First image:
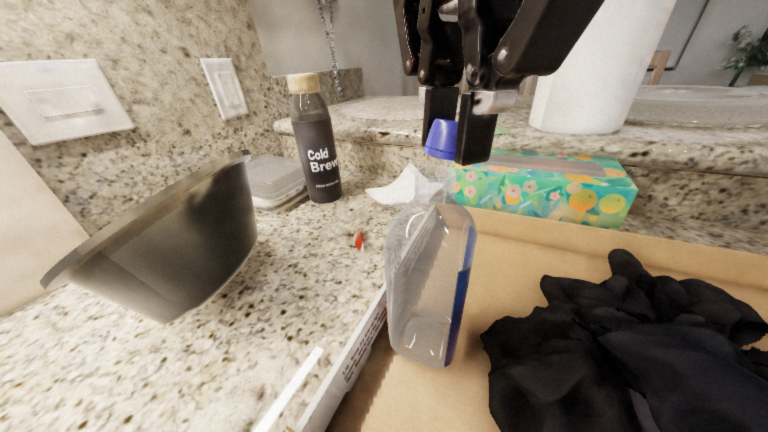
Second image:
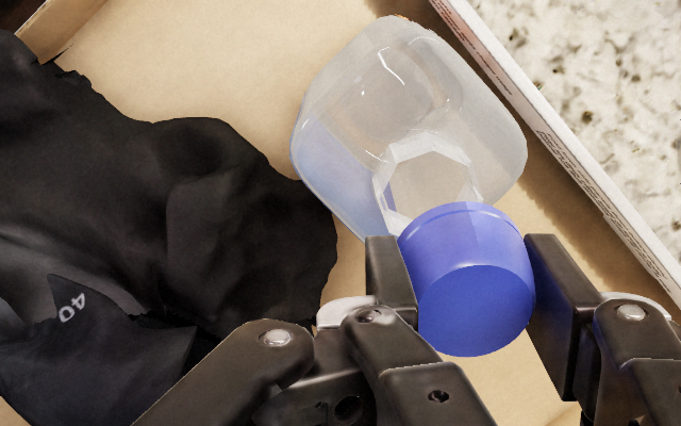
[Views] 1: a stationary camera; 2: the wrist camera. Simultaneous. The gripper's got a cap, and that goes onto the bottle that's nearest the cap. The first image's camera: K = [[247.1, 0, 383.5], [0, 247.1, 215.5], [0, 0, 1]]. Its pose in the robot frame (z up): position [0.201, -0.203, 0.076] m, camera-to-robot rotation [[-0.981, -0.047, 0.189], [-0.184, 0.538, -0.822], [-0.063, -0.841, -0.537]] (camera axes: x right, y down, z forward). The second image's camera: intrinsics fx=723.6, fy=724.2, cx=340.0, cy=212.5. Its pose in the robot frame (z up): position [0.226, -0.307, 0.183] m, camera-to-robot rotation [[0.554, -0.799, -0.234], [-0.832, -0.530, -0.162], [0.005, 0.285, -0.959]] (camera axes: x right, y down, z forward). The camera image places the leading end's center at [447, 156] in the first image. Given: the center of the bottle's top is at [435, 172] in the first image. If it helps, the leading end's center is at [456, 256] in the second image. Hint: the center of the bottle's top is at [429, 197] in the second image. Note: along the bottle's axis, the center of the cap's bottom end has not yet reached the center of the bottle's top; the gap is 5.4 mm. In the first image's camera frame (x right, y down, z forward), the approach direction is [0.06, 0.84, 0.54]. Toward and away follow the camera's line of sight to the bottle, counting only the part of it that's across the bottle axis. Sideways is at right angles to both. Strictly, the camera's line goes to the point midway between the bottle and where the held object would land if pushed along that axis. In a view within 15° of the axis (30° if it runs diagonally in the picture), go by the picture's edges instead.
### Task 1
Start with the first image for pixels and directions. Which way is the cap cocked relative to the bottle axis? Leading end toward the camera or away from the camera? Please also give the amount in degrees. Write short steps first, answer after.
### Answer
If it were straight, the cap would be seen about 71° from end-on
It's seen about 81° from end-on
Its rear end leans 81 - 71 = 10° away from the camera, so its leading end points toward the camera
Answer: Toward, 10°
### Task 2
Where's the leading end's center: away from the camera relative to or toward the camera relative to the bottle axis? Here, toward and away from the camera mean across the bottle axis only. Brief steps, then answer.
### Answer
The first image: leading end at [447, 156], bottle at [435, 172]
The second image: leading end at [456, 256], bottle at [429, 197]
Let g be the gap along the axis, d the offset away from the first image's camera, and s the offset to the right in the first image
s ≈ 7.2 mm
In the first image it looks 9.8 mm out along the axis: 0.92 g + 0.39 d - 0.01 s = 9.8
In the second image it looks 15.5 mm out along the axis: 0.29 g + 0.84 d + 0.46 s = 15.5
Solving: g = 5.4 mm, d = 12.7 mm
Answer: Away
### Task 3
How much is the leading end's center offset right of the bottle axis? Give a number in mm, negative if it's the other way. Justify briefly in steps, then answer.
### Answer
Leading end at [447, 156], bottle at [435, 172]
Gap along the axis ≈ 5.4 mm
Pushed straight on, it lands at [447, 164]
Its miss has a component of 11.5 px right
Scale that way ≈ 1.59 px/mm
Offset = 11.5 / 1.59 = 7.2 mm
Answer: +7.2
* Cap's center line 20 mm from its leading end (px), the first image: [455, 124]
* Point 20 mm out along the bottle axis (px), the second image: [441, 221]
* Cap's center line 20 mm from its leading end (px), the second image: [473, 308]
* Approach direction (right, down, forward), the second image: [-0.01, -0.28, 0.96]
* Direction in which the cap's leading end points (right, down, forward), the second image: [-0.04, -0.51, 0.86]
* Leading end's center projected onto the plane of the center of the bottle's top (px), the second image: [452, 249]
